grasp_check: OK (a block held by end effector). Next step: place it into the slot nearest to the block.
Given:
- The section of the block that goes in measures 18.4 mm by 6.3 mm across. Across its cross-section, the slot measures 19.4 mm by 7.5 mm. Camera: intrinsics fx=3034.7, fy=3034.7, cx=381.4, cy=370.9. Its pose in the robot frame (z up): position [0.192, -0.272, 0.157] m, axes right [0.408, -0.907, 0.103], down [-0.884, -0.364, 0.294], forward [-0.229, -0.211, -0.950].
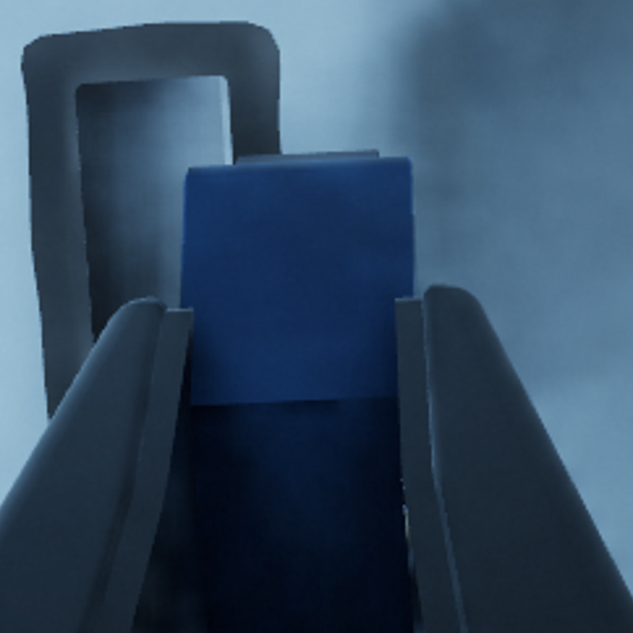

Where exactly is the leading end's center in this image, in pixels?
[319, 355]
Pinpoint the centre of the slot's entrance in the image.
[163, 274]
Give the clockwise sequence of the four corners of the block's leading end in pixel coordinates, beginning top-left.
[236, 156], [379, 149], [399, 548], [260, 554]
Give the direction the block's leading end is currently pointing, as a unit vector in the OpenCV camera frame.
[0.00, -0.24, 0.97]
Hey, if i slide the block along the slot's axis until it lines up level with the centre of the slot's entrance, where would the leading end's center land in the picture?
[297, 280]
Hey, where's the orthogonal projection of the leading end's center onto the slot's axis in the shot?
[173, 349]
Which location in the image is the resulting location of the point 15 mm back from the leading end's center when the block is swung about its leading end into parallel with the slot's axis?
[350, 463]
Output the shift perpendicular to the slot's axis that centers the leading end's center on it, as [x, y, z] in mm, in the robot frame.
[-2.2, 6.1, 0.0]
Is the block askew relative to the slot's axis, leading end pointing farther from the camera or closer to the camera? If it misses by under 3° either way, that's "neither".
Farther
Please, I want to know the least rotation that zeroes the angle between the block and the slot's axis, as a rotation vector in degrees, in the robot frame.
[7, 0, 0]
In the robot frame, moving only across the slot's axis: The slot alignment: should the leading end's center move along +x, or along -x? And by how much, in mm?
2.2 mm -x
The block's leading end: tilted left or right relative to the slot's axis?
Right
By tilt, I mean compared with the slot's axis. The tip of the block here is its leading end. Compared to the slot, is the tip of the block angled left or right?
Right.
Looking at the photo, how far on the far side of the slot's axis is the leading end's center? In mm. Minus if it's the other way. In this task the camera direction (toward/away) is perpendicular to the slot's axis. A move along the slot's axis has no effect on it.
1.7
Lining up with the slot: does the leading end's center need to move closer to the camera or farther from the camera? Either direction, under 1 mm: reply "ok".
Closer
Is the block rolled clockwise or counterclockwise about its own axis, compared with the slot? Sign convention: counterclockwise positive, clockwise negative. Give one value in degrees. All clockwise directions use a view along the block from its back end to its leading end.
0
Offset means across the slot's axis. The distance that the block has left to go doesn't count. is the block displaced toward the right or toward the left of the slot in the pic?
toward the right
